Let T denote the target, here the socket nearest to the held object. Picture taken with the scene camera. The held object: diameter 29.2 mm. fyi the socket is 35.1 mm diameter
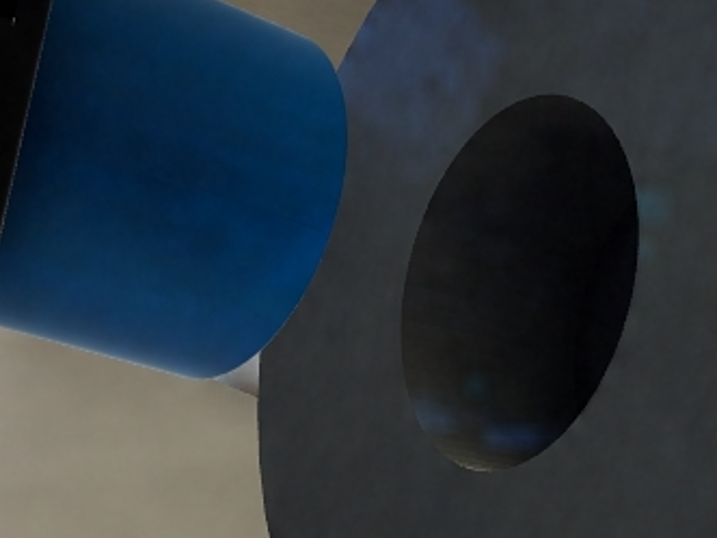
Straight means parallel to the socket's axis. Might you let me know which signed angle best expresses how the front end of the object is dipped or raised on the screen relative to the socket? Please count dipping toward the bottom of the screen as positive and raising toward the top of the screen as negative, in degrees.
+4°
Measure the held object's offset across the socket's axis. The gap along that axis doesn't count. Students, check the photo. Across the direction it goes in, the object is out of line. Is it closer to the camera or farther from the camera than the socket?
Closer
